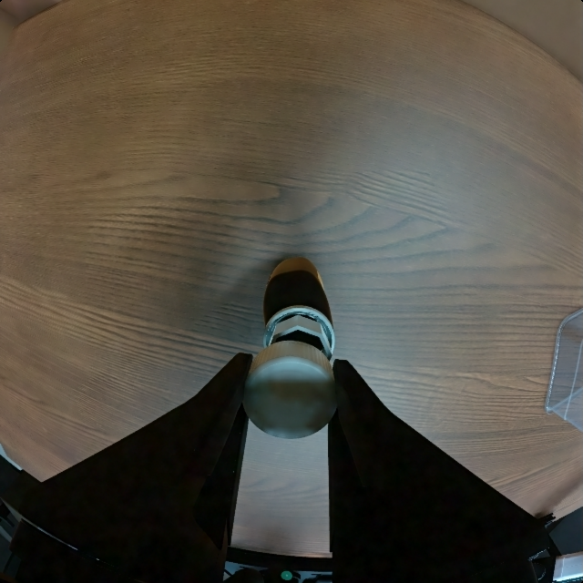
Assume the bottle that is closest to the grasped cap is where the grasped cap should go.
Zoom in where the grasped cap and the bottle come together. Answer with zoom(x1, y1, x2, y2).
zoom(230, 310, 370, 450)
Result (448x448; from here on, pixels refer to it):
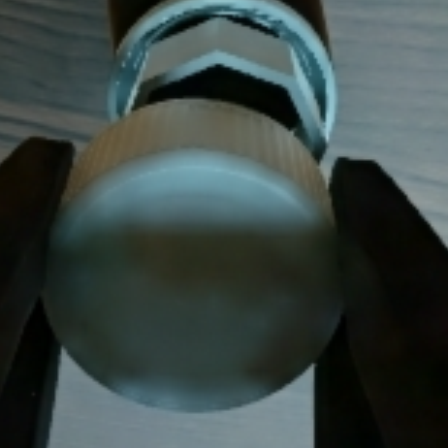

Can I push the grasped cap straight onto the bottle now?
Not yet. Tilt the grasped cap's tail end 7° away from the viewer, pivoting on its leading end. Shift the grasped cap 2.4 mm to the right and 5.3 mm toward the viewer. Then push it straight on.
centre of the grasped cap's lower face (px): (196, 227)
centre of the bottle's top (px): (220, 150)
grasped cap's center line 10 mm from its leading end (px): (193, 268)
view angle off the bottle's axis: 26°
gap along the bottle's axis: 8.7 mm
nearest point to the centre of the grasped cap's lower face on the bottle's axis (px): (219, 186)
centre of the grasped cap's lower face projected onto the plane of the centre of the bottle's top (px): (198, 189)
